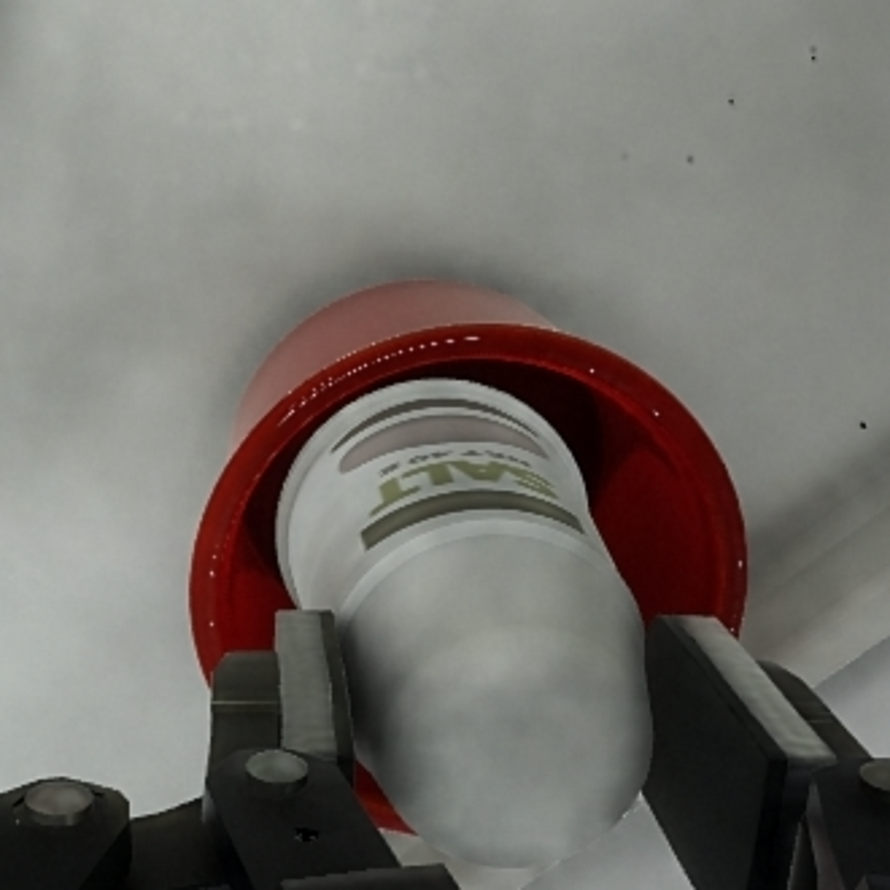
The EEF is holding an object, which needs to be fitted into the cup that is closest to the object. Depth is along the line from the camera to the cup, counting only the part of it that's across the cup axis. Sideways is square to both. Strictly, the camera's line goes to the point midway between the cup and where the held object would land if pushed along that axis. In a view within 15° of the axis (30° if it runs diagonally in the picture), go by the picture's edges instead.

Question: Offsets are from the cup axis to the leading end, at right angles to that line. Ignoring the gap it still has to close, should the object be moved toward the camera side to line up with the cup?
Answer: No
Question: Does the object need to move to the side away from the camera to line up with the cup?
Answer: Yes
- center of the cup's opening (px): [466, 598]
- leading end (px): [429, 528]
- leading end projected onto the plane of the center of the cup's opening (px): [414, 487]
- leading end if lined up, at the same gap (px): [485, 647]
